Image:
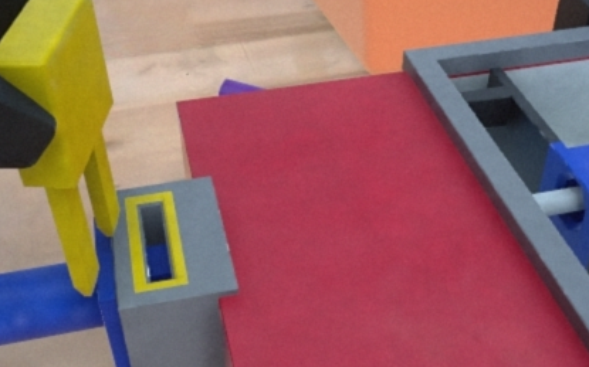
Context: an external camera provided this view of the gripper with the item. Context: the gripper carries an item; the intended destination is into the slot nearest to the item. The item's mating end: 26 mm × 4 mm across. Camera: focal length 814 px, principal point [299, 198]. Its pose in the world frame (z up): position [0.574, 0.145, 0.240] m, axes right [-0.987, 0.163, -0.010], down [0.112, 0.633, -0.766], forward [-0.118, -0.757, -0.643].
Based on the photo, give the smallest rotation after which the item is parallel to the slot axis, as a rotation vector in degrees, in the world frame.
[0, -1, 0]
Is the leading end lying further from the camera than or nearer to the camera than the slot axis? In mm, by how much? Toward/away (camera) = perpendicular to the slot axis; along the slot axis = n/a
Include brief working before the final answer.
Leading end at [101, 259], slot at [154, 238]
Gap along the axis ≈ 1.7 mm
Pushed straight in, it lands at [102, 264]
Its miss has a component of 14.9 px nearer to the camera
Scale that way ≈ 2.85 px/mm
Offset = 14.9 / 2.85 = 5.2 mm
Final answer: 5.2 mm nearer
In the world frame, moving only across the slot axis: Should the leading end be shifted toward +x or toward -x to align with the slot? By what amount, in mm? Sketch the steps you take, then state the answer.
Move to the right ≈ 12.9 mm, along [-0.99, -0.13, 0.00]
Move further from the camera ≈ 5.2 mm, along [0.13, -0.99, 0.00]
x: 12.9 × -0.99 + 5.2 × 0.13 = -12.1 mm
Final answer: 12.1 mm -x
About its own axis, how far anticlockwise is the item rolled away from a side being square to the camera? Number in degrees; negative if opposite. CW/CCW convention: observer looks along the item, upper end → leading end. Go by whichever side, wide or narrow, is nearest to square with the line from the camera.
-24
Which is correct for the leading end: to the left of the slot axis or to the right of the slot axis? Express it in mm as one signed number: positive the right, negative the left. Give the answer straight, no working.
-12.9
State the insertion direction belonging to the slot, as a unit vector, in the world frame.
[0.00, 0.00, -1.00]
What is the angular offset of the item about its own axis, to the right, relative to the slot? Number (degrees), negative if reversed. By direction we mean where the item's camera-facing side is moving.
-17
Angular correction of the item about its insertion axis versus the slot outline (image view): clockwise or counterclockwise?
counterclockwise
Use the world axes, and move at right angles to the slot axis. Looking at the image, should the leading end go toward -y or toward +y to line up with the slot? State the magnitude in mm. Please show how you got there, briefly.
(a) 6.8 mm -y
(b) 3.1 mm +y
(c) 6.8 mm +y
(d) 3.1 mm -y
Move to the right ≈ 12.9 mm, along [-0.99, -0.13, 0.00]
Move further from the camera ≈ 5.2 mm, along [0.13, -0.99, 0.00]
y: 12.9 × -0.13 + 5.2 × -0.99 = -6.8 mm
Final answer: a
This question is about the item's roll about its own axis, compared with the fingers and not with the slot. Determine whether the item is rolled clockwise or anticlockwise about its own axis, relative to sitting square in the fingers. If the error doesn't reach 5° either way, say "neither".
Clockwise
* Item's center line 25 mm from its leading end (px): [79, 174]
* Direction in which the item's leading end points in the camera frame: [0.03, 0.76, 0.65]
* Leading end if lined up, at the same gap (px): [153, 233]
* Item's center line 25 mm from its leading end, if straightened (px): [81, 174]
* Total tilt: 1°
